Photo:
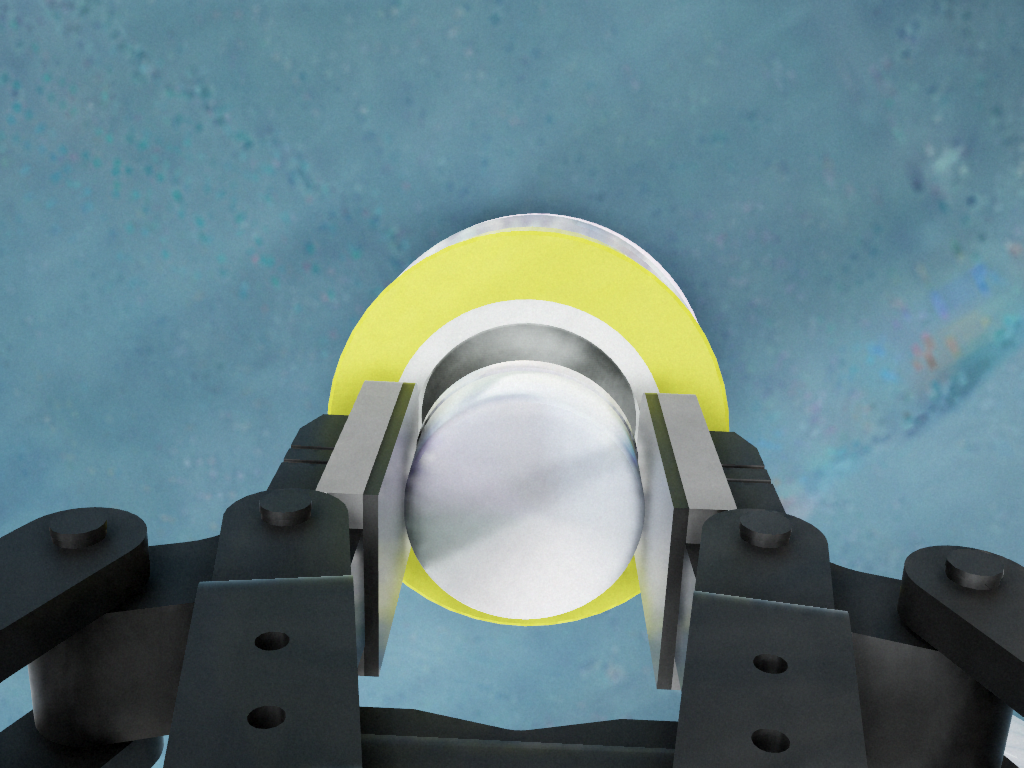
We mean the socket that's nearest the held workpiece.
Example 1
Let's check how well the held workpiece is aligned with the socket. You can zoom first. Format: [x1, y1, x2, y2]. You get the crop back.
[320, 210, 830, 720]
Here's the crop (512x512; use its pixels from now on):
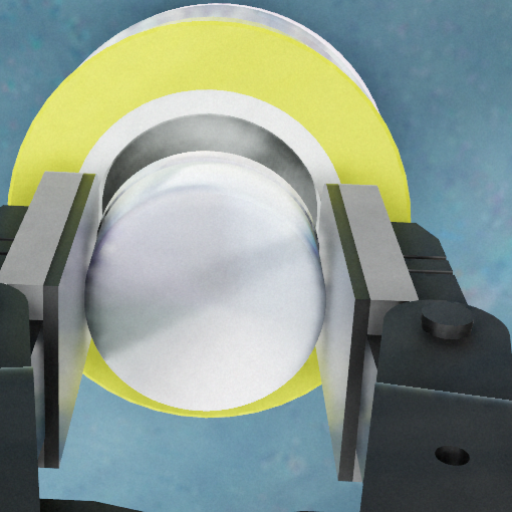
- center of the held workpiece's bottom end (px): [207, 251]
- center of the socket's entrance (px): [207, 225]
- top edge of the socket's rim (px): [208, 110]
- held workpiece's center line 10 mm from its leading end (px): [205, 278]
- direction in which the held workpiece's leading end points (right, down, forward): [0.03, -0.29, 0.96]

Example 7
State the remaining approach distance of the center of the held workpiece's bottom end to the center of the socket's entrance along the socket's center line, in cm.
Can't tell exactly from nearly end-on: probably 0 to 1.3 cm. A side view would help.
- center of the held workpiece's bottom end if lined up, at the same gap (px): [207, 228]
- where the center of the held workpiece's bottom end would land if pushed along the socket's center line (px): [207, 247]

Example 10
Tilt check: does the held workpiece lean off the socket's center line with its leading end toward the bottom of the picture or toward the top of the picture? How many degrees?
8° up

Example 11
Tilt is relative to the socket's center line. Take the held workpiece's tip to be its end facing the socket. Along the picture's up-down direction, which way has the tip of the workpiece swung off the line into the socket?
Upward

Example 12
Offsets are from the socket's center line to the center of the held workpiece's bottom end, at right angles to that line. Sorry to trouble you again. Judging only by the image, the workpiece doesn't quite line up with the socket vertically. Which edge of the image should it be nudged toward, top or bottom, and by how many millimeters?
Top, 3 mm
